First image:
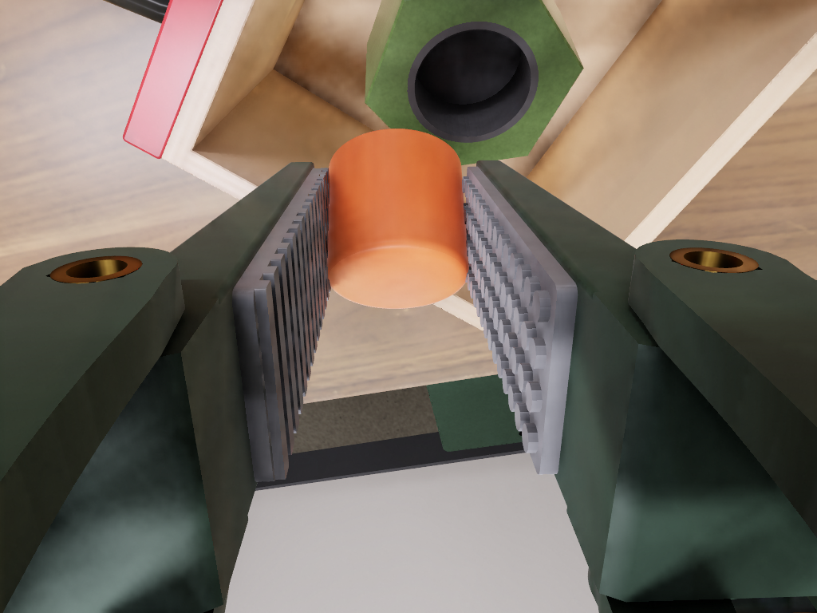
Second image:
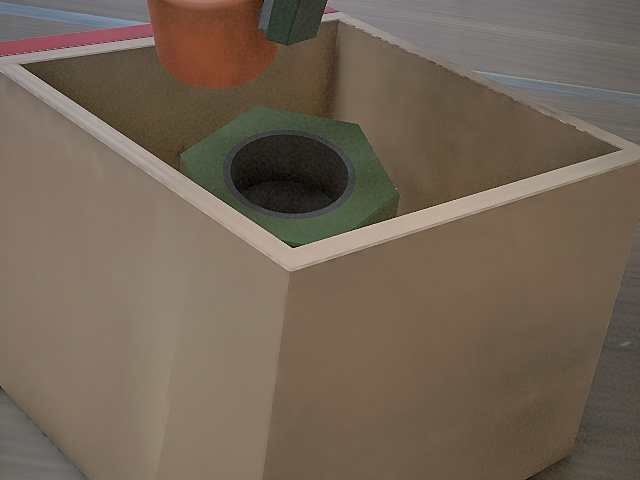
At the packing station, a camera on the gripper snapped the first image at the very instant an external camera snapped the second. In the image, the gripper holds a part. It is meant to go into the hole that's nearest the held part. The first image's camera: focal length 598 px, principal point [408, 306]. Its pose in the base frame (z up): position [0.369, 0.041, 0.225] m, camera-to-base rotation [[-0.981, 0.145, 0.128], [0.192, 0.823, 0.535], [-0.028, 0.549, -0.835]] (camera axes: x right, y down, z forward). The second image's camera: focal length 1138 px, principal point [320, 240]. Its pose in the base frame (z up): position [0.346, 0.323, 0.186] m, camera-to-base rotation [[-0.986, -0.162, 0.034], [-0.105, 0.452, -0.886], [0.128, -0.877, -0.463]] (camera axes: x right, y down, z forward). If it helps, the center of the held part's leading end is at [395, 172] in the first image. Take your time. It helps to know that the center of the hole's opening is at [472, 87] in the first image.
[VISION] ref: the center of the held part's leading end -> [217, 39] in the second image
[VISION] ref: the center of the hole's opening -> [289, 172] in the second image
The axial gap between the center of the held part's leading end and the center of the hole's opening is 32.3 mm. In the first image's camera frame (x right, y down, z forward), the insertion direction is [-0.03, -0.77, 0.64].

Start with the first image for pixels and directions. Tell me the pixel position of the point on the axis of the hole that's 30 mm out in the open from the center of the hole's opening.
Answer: [486, 163]
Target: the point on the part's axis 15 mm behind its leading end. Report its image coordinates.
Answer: [396, 235]
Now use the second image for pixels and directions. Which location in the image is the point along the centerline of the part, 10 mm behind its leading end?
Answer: [214, 8]
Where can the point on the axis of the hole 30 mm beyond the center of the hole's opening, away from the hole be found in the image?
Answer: [299, 70]
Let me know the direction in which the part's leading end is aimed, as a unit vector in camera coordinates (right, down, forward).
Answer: [0.00, 0.50, 0.86]
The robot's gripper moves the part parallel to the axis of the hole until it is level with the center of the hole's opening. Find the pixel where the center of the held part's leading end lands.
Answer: [214, 151]
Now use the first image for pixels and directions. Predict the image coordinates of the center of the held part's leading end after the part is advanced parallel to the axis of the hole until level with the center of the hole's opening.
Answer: [393, 89]
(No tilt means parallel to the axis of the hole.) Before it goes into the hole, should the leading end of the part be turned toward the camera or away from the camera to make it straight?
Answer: away
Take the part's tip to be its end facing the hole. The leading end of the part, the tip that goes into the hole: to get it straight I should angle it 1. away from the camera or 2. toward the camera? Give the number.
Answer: 1
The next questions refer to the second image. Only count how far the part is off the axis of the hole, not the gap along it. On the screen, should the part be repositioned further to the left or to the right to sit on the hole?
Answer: It should be repositioned further to the right.
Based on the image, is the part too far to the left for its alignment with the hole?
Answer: Yes
